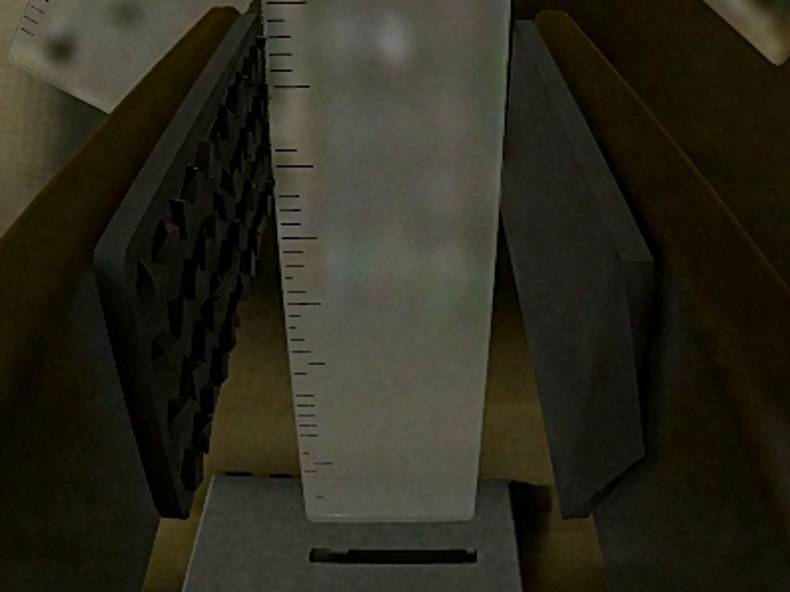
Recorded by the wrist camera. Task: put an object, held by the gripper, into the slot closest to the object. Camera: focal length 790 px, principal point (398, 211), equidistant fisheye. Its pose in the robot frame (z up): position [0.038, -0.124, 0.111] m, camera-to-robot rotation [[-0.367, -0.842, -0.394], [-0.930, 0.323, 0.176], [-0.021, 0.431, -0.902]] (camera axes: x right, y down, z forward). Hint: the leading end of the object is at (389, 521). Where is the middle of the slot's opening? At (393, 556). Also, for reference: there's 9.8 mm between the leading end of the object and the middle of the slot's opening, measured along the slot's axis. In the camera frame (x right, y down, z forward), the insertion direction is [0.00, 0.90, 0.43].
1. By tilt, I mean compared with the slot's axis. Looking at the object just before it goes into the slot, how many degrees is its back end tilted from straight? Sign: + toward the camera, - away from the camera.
+2°

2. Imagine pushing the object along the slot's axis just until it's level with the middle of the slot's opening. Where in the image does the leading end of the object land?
(389, 557)

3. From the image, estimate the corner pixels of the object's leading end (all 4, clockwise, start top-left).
(310, 515), (468, 517), (468, 525), (309, 523)

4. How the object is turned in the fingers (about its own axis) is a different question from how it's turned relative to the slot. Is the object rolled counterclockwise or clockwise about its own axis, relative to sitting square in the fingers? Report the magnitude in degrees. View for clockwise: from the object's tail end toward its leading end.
Clockwise, 1°

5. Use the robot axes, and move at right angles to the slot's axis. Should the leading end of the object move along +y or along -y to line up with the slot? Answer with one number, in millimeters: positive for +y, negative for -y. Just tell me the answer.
-0.6

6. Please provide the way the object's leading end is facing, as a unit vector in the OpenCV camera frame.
[0.00, 0.89, 0.46]

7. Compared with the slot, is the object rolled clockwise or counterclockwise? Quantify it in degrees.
0°

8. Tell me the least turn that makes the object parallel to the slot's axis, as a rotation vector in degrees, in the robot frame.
[1, 2, 0]

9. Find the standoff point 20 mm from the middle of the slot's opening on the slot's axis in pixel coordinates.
(392, 478)

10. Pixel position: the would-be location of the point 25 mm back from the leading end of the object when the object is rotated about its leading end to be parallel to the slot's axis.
(387, 409)

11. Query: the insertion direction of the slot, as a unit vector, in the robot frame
[-0.93, 0.37, 0.00]

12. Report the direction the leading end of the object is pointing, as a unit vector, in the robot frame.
[-0.93, 0.37, -0.03]

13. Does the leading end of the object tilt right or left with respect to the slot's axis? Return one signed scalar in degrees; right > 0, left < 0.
0
